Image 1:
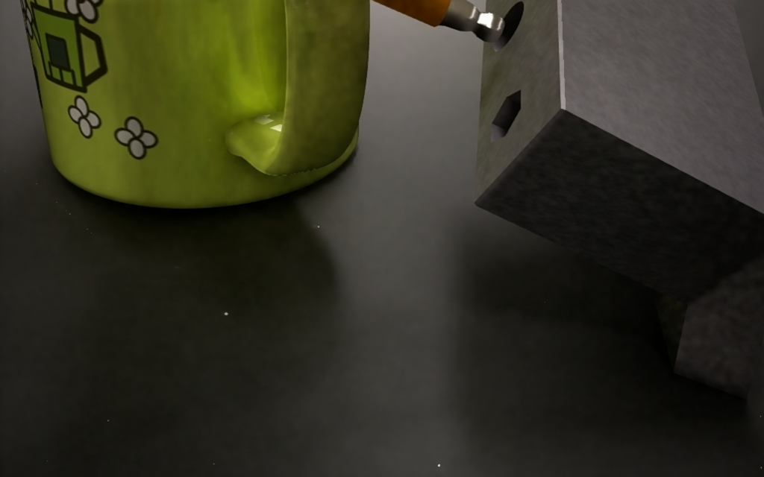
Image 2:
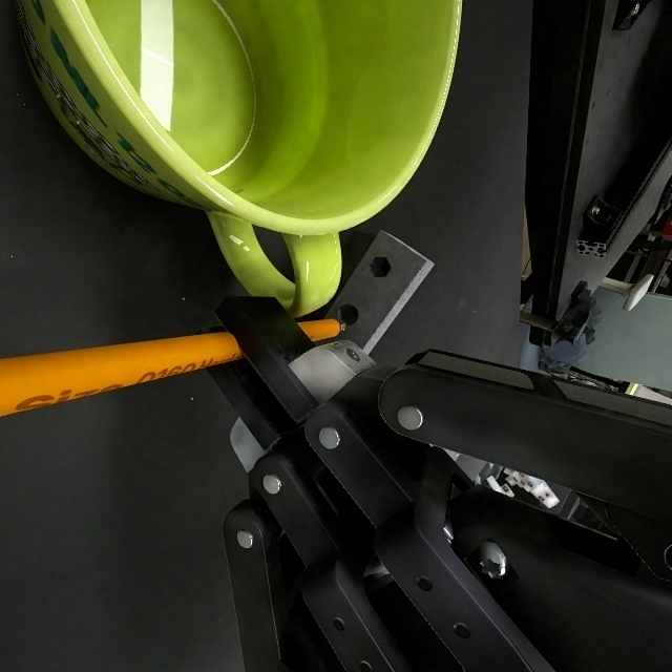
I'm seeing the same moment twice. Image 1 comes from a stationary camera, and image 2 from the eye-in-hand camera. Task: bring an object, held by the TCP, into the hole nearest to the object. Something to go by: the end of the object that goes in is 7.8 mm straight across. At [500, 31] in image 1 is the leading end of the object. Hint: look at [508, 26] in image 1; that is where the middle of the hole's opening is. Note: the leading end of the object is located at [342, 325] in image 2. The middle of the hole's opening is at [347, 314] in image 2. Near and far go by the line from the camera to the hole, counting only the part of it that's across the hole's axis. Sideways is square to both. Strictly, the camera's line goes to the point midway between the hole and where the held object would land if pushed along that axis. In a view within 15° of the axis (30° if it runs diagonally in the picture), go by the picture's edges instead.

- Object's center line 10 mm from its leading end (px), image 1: [449, 10]
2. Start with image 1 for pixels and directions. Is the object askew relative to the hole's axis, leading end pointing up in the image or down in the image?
Up
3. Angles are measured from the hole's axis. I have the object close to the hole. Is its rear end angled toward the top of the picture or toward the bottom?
Bottom
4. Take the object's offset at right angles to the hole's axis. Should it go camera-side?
No.
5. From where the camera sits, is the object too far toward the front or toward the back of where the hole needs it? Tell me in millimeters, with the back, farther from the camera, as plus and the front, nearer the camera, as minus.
-5 mm
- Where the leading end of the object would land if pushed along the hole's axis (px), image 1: [511, 38]
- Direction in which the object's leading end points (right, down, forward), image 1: [0.92, 0.34, 0.20]
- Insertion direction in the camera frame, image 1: [0.88, 0.39, 0.28]
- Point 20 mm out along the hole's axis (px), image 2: [332, 320]
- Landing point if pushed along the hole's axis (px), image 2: [344, 324]
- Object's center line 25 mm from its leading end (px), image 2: [316, 330]
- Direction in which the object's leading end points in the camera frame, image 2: [0.43, -0.11, 0.90]
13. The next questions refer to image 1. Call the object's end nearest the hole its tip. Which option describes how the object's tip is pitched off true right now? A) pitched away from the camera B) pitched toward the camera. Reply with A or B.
B
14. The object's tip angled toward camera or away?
toward
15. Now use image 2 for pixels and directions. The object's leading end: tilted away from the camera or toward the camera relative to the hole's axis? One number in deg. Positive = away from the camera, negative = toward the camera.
-3
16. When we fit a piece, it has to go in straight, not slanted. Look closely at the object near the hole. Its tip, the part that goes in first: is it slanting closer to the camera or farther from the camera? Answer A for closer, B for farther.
A
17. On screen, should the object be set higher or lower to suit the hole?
higher
